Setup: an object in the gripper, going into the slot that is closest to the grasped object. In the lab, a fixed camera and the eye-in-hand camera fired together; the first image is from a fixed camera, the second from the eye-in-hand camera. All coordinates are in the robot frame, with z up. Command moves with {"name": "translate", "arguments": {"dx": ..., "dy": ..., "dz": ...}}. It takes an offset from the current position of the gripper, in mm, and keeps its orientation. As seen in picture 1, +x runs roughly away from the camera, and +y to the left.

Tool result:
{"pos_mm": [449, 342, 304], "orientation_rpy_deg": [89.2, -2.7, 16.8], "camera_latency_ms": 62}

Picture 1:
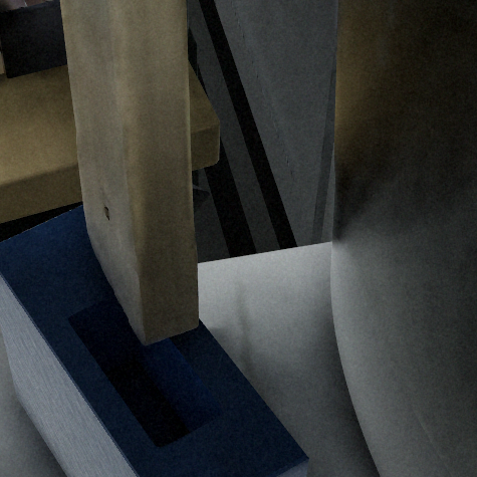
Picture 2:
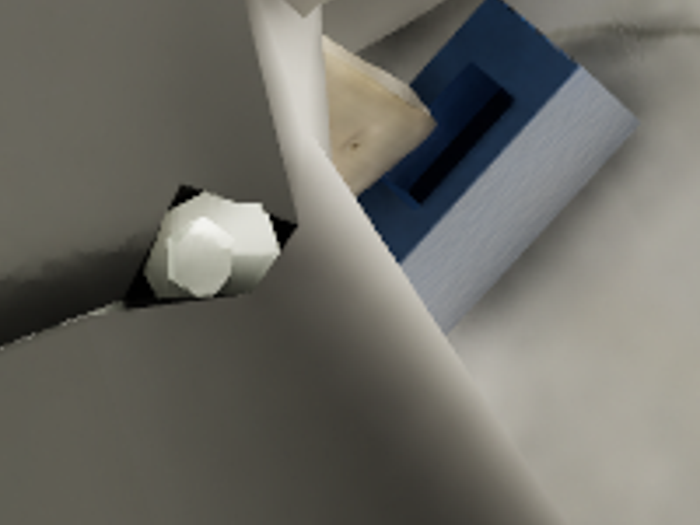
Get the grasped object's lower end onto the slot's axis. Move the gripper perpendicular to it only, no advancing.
{"name": "translate", "arguments": {"dx": -11, "dy": 0, "dz": 0}}
